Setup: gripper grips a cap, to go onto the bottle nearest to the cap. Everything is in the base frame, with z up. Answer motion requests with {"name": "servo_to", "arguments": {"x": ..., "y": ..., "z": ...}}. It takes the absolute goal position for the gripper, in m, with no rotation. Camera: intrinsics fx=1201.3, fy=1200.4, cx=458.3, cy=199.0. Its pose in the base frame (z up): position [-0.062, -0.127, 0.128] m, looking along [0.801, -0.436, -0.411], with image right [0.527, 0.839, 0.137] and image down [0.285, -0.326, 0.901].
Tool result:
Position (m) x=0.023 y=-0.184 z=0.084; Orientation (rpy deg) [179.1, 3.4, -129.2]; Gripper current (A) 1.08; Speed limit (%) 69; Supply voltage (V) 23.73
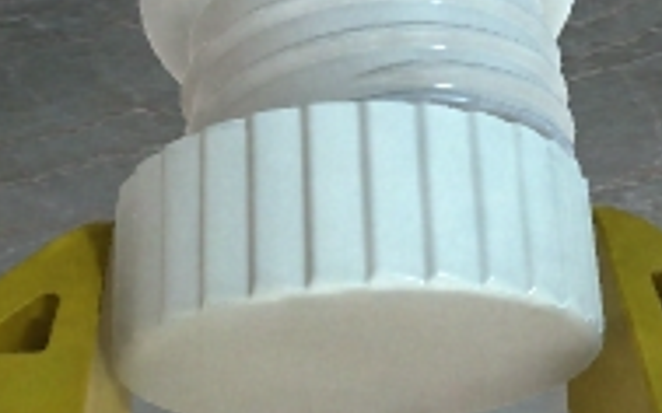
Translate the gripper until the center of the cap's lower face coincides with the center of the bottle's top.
{"name": "servo_to", "arguments": {"x": 0.027, "y": -0.183, "z": 0.081}}

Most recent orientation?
[179.1, 3.4, -129.2]
